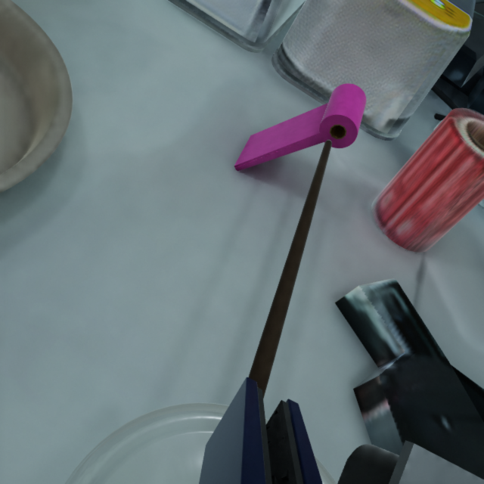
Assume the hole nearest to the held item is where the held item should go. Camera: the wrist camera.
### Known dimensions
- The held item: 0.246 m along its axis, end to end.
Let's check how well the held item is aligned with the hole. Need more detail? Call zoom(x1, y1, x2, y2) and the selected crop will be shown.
zoom(290, 90, 390, 190)
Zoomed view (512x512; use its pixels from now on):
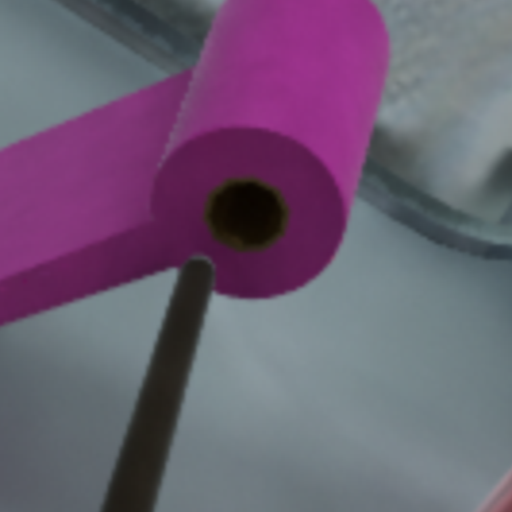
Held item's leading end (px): [199, 267]
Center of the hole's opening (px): [246, 214]
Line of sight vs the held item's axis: 31°
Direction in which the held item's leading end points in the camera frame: [0.26, -0.64, 0.72]
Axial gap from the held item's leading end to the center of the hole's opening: 2.5 mm
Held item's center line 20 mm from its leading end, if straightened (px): [166, 365]
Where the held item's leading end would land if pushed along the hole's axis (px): [203, 255]
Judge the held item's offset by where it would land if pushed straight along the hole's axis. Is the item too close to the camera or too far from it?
Too far
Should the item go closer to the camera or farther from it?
Closer
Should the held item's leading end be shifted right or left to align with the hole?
Right
